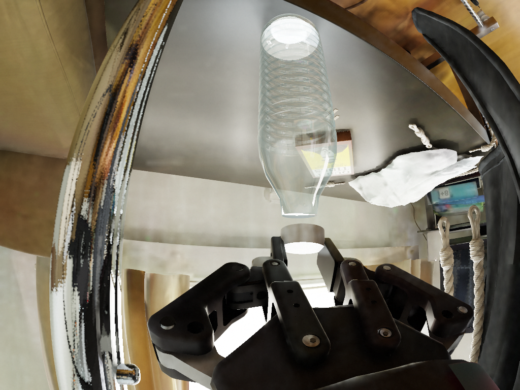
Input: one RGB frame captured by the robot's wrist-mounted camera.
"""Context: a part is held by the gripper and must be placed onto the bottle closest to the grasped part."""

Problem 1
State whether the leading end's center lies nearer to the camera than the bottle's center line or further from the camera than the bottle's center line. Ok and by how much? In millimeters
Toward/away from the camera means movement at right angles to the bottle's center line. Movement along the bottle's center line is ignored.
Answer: Hard to tell from this view: probably between 7.0 mm nearer and 10.0 mm further. I'd look again from closer, or from another side.
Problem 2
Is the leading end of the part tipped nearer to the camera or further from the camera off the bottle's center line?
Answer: further
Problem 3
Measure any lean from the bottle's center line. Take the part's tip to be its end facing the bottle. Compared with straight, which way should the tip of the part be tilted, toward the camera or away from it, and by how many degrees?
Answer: Toward the camera, 13°
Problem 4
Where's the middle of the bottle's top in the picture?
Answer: (299, 215)
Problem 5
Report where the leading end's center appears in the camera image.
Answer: (302, 231)
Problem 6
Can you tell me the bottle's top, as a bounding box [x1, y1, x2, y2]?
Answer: [281, 211, 317, 218]
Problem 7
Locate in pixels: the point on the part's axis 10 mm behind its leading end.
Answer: (302, 245)
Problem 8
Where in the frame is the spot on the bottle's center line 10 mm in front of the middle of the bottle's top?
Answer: (300, 229)
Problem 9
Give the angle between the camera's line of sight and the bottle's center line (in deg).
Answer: 80
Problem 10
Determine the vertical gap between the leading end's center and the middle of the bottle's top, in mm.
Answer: 11.6
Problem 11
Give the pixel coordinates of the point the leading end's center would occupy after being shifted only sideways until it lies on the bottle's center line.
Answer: (300, 232)
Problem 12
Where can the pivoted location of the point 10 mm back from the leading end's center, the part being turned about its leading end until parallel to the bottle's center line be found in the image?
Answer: (302, 246)
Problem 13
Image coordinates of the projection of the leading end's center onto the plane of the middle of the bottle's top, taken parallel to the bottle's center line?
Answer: (302, 214)
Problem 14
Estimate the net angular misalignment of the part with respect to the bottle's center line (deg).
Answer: 13
